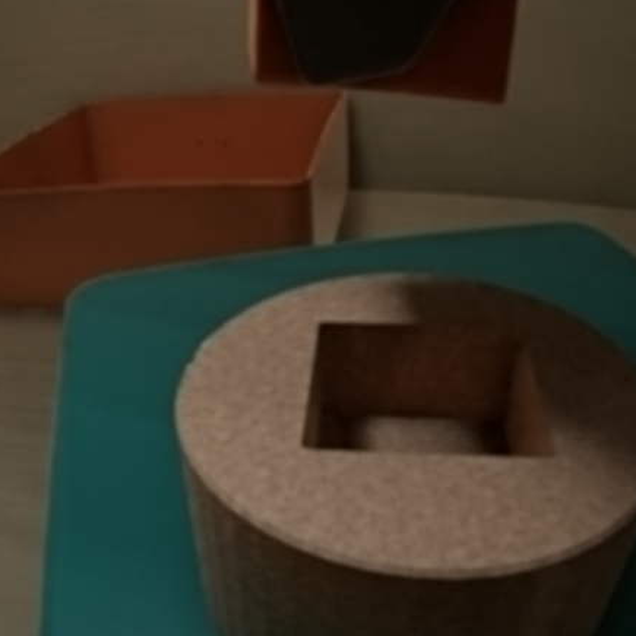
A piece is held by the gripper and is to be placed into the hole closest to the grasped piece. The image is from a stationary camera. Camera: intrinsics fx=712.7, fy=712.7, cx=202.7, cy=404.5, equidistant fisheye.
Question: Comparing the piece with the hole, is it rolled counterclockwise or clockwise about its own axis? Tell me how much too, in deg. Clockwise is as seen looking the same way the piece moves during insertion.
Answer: counterclockwise, 9°

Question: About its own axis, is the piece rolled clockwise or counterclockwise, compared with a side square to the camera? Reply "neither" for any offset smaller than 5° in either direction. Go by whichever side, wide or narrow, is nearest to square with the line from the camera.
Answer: counterclockwise

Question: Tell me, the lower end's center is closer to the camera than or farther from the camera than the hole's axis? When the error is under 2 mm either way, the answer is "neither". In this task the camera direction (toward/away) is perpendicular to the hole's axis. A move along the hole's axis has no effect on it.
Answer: farther

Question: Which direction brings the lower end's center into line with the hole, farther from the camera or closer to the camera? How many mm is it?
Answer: closer, 18.0 mm

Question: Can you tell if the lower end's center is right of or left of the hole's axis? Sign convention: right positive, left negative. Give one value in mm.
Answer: -8.8

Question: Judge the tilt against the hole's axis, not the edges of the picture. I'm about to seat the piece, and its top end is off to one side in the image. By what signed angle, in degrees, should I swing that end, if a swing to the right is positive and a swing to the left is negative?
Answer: -6°

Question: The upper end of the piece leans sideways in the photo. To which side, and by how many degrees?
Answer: Right, 6°
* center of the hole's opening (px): (425, 380)
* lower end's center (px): (363, 73)
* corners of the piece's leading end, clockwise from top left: (248, 52), (441, 67), (507, 108), (253, 86)
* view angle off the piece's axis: 81°
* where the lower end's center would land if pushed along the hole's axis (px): (366, 311)
